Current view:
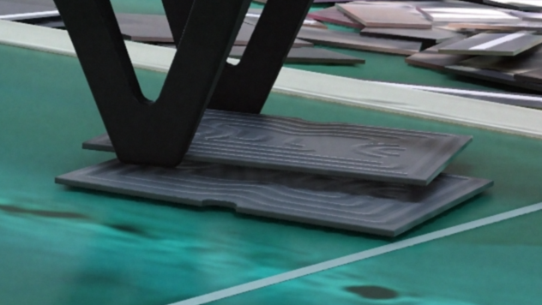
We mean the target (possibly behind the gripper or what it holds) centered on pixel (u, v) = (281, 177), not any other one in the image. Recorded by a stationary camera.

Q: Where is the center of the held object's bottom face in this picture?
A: x=286, y=146

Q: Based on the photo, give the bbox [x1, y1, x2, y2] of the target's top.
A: [52, 134, 496, 230]

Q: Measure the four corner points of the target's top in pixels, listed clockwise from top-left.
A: x=52, y=175, x=187, y=134, x=496, y=179, x=395, y=230

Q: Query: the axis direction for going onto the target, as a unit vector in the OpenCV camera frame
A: [-0.07, 0.98, 0.18]

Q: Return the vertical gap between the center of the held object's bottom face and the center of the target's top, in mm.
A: 2.7

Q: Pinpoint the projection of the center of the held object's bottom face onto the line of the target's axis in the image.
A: x=282, y=166

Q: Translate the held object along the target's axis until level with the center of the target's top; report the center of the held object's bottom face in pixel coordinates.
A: x=285, y=157

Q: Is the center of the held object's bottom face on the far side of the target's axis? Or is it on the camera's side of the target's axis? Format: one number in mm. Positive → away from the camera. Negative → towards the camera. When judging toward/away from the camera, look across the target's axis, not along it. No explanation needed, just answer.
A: 25.3

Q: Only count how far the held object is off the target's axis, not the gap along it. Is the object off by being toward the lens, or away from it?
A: Away from the lens, 25.3 mm.

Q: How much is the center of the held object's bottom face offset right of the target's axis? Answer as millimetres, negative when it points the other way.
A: 0.5

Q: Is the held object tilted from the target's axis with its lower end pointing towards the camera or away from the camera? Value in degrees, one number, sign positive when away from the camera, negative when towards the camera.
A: -1

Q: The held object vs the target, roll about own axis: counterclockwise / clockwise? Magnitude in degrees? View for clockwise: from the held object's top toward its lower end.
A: 9° counterclockwise

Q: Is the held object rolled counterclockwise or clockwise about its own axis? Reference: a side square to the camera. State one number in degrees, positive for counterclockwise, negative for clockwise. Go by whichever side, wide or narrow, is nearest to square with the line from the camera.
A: -13
